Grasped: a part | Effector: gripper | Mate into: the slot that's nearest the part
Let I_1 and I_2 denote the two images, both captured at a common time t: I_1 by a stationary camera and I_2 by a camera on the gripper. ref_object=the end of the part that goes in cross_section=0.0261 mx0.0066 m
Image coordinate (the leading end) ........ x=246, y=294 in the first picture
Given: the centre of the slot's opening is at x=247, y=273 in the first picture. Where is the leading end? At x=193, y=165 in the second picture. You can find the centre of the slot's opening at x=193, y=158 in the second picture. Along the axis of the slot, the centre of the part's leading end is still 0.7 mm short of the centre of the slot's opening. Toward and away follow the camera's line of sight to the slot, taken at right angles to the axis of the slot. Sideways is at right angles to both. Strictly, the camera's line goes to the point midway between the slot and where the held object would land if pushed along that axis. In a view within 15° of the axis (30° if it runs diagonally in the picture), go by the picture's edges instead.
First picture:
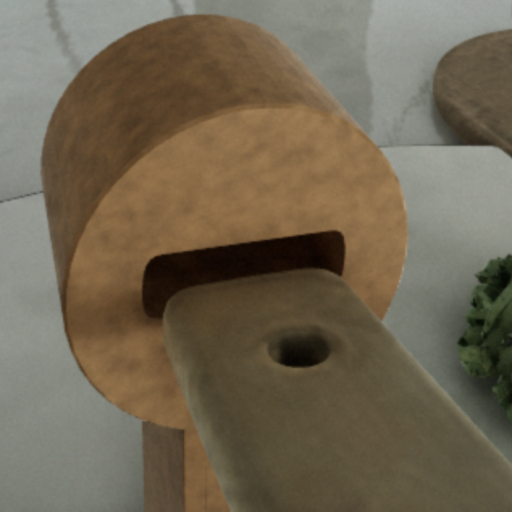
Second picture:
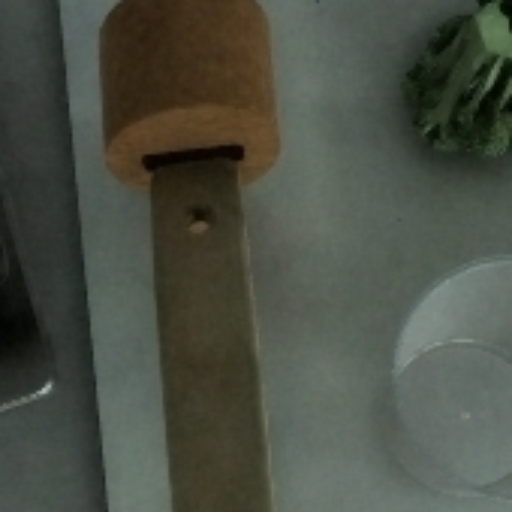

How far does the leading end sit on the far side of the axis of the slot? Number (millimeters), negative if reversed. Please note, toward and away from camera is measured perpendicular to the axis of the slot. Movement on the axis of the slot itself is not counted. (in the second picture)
2.7

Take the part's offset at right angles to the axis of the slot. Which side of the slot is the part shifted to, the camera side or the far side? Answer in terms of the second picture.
The far side, 2.7 mm.

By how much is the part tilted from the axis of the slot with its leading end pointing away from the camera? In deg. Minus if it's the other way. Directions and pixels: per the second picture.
8.9
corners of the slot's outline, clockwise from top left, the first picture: x=143, y=257, x=347, y=228, x=342, y=288, x=140, y=321
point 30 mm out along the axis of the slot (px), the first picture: x=326, y=440
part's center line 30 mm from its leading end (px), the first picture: x=331, y=426
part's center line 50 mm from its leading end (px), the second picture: x=206, y=325
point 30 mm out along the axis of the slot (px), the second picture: x=200, y=259
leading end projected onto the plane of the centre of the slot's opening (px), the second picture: x=193, y=163
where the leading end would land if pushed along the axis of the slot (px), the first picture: x=244, y=291

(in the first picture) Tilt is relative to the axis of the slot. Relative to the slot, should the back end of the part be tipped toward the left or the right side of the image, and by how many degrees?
Toward the left side, 4.5 degrees

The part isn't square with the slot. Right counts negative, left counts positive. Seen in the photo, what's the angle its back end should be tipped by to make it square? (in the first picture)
4.5°
